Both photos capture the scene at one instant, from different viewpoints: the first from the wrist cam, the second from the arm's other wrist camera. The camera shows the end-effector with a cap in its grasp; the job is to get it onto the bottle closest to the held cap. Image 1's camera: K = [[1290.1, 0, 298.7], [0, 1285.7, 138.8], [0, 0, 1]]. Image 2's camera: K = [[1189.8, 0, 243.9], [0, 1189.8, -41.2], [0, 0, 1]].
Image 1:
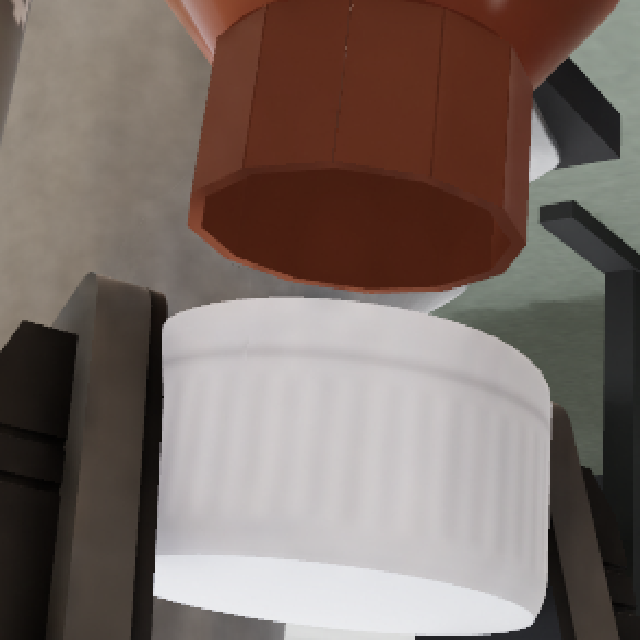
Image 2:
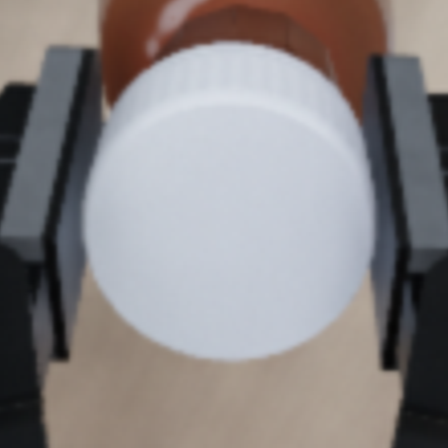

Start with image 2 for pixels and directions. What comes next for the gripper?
Shift the cap 1.1 mm to the right and 1.3 mm further from the camera. Then push it straight on.
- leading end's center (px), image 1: (342, 368)
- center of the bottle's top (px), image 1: (352, 235)
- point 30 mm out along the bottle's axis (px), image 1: (319, 552)
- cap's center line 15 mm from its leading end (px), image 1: (326, 531)
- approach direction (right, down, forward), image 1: [0.11, -0.89, 0.44]
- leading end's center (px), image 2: (232, 164)
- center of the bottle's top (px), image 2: (241, 137)
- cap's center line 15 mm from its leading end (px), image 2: (229, 214)
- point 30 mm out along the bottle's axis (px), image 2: (236, 228)
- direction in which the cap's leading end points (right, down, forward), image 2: [0.01, -0.28, 0.96]
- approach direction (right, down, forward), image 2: [0.02, -0.25, 0.97]
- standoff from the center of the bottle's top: 13.0 mm
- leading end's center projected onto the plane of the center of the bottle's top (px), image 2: (234, 129)
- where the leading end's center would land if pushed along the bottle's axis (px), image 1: (355, 241)
